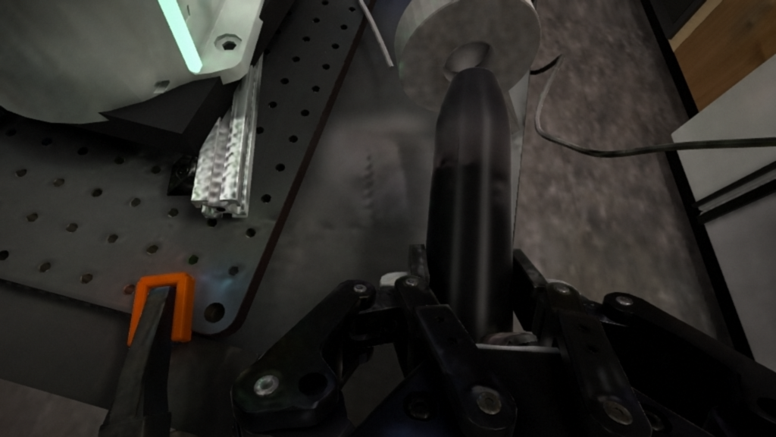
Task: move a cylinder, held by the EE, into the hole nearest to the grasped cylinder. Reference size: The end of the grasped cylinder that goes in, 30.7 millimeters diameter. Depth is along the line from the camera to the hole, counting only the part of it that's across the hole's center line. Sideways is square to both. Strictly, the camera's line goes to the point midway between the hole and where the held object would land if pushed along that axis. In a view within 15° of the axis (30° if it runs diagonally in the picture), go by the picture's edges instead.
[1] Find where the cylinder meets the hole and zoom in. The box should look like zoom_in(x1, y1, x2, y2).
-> zoom_in(340, 0, 680, 340)
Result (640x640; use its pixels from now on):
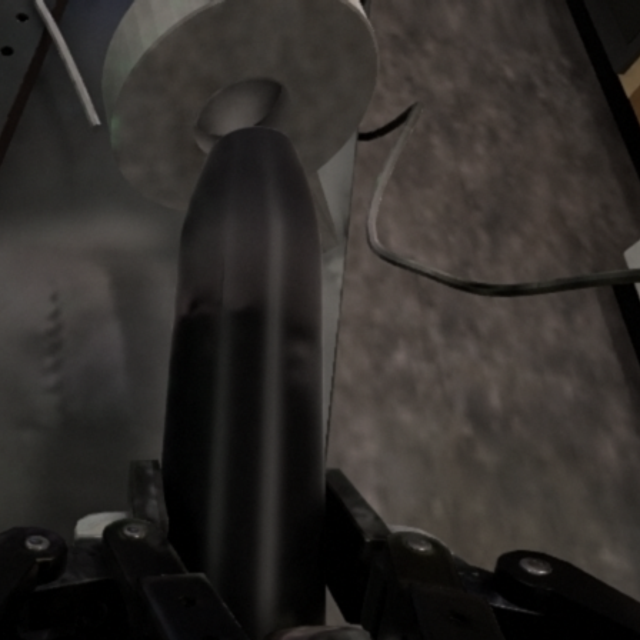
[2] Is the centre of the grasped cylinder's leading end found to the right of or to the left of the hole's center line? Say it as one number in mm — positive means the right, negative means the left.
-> -0.3
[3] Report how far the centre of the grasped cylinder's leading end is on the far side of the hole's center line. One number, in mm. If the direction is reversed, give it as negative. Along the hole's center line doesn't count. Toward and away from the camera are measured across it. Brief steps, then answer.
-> Leading end at [251, 153], hole at [241, 120]
Gap along the axis ≈ 24.2 mm
Pushed straight in, it lands at [233, 96]
Its miss has a component of 24.7 px nearer to the camera
Scale that way ≈ 2.43 px/mm
Offset = 24.7 / 2.43 = 10.2 mm
Final answer: -10.2
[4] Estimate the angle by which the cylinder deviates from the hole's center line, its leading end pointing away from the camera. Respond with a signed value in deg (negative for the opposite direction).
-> -1
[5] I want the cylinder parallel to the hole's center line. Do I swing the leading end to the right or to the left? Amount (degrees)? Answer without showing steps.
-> Left, 15°
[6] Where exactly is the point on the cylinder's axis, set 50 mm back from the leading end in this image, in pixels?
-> [245, 305]
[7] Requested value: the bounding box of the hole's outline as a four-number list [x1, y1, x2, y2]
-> [193, 76, 290, 158]
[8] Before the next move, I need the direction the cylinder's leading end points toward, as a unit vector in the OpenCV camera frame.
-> [0.11, -0.94, 0.31]
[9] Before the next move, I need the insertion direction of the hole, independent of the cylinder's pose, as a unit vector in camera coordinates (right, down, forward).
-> [-0.12, -0.90, 0.42]
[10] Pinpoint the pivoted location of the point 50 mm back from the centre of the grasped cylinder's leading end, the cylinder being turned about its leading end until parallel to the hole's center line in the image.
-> [294, 293]
